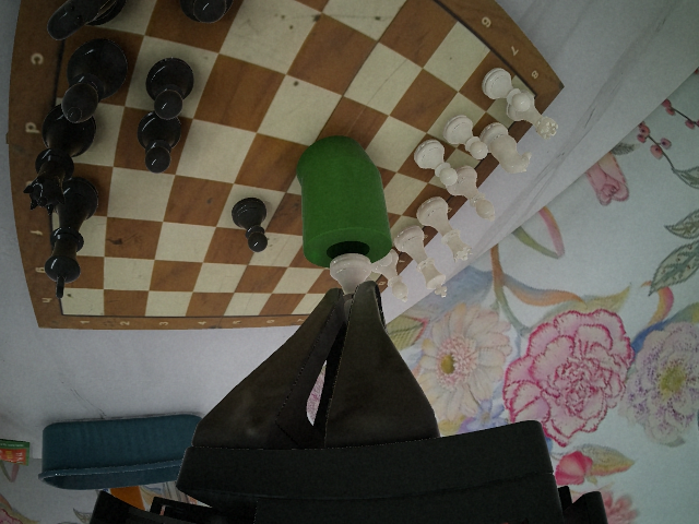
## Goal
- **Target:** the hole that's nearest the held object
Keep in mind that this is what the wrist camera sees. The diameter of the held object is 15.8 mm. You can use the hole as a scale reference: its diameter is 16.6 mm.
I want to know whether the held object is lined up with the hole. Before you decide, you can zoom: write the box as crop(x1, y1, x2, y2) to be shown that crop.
crop(290, 210, 400, 320)
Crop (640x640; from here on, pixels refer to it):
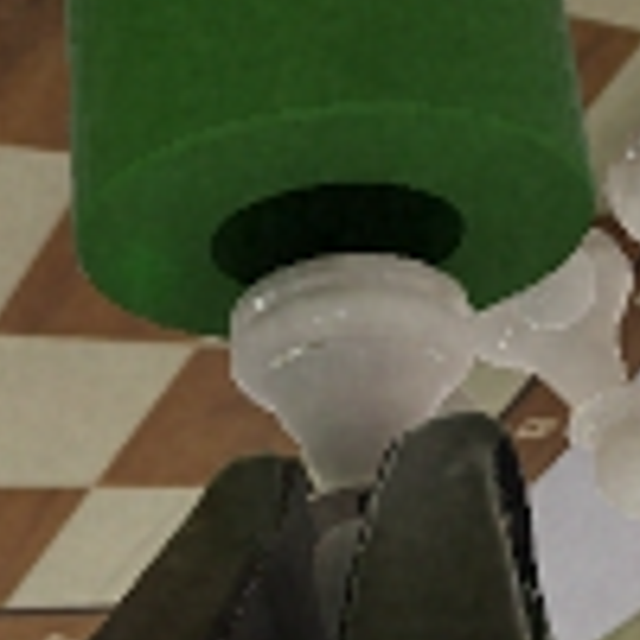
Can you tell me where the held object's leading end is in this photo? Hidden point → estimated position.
(349, 312)
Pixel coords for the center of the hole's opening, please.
(337, 241)
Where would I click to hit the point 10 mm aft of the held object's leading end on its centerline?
(360, 448)
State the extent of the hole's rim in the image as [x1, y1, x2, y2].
[208, 181, 465, 295]
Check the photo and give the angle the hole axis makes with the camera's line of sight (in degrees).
64°
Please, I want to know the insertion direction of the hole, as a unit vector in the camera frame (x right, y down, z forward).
[-0.09, -0.91, 0.41]
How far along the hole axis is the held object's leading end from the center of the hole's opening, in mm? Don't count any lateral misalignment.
3.3 mm
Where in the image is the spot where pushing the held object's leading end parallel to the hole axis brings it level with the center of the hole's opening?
(345, 268)
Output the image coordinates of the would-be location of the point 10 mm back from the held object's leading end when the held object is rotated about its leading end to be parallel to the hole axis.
(364, 454)
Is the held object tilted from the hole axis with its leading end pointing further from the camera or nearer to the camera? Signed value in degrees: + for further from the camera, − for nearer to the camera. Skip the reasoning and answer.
6
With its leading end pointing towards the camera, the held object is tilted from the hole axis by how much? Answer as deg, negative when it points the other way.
-6
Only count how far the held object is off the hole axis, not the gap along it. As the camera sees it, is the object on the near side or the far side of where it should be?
the far side
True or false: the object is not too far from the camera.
False
